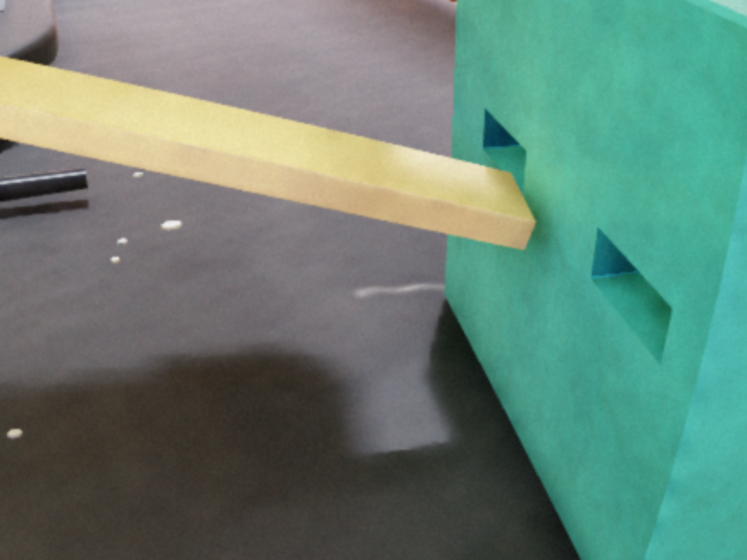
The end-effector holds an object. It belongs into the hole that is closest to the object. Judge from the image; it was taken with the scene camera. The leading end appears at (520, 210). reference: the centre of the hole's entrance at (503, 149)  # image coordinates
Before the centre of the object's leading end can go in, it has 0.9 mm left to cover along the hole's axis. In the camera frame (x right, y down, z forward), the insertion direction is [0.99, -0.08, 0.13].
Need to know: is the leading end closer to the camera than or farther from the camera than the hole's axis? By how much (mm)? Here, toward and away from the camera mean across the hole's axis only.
closer, 6 mm
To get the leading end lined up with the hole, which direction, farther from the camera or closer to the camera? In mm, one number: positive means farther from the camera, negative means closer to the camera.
6
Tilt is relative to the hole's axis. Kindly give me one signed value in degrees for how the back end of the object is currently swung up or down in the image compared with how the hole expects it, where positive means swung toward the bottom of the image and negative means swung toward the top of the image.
-17°
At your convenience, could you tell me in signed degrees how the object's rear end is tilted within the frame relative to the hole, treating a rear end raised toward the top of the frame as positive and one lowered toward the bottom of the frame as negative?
+17°
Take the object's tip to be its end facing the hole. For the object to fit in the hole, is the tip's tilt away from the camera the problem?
Yes
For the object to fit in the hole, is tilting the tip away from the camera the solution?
No
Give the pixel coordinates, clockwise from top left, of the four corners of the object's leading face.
(511, 172), (543, 223), (530, 251), (500, 198)
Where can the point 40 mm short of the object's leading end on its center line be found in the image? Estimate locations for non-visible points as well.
(94, 113)
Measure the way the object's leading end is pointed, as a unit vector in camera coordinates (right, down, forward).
[0.96, 0.21, 0.19]
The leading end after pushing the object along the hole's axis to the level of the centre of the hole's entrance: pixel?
(529, 209)
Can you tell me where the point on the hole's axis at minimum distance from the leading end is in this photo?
(494, 150)
